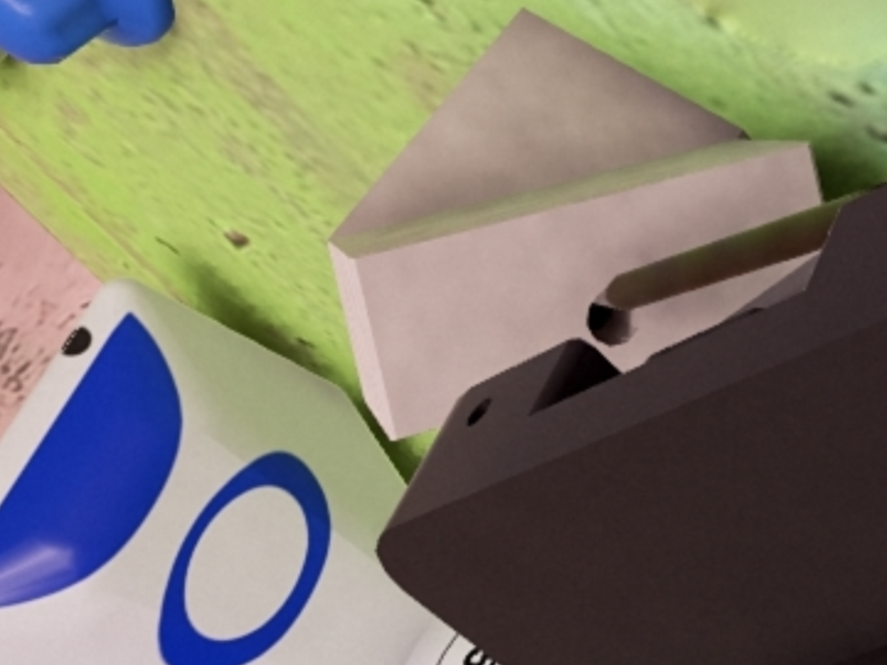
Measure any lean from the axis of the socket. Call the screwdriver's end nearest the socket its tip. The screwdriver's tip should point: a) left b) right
b
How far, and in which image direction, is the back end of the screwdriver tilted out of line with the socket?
19° to the right
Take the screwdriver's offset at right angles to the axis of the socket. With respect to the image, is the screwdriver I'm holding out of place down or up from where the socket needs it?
up
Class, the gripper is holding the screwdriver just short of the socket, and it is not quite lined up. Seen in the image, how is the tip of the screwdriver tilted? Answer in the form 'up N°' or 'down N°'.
down 14°
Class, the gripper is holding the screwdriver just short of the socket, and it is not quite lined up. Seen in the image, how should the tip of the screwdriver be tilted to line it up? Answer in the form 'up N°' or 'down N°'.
up 14°
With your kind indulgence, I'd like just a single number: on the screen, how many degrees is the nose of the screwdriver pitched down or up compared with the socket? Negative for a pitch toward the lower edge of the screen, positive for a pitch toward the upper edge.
-14°
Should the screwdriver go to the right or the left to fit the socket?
It should go to the right.
